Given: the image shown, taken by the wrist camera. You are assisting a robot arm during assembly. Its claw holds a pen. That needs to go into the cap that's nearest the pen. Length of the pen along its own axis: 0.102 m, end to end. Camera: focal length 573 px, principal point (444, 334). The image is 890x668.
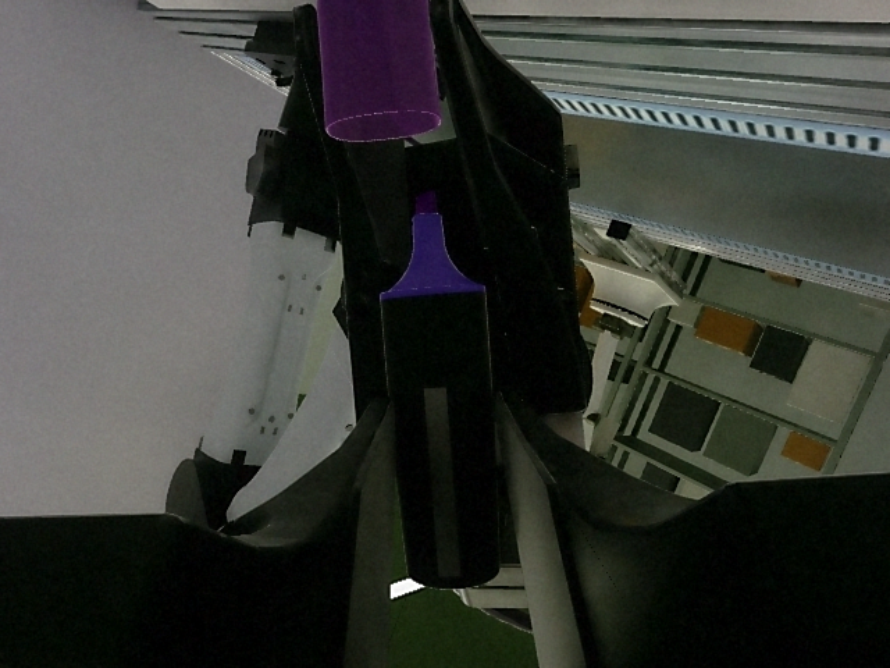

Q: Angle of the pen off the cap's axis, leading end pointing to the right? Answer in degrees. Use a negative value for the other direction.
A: 1
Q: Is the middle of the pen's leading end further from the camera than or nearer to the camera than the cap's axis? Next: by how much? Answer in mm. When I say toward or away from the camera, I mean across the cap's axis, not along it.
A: further, 16.8 mm
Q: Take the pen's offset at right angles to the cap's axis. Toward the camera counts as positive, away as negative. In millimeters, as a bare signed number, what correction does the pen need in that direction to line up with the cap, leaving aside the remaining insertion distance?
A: 16.8
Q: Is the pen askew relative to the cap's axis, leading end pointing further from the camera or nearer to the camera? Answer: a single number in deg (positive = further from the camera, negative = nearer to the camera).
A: -1
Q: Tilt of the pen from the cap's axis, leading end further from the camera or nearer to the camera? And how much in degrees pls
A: nearer, 1°
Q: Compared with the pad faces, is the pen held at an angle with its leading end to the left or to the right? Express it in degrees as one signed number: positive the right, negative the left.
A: -1
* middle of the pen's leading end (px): (425, 190)
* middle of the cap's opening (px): (384, 126)
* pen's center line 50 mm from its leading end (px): (439, 382)
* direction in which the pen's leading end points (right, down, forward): [-0.07, -1.00, 0.01]
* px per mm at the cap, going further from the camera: 1.7
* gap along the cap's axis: 11.0 mm
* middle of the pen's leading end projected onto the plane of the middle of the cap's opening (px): (421, 149)
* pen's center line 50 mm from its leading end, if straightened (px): (442, 382)
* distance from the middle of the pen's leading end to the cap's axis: 18.9 mm
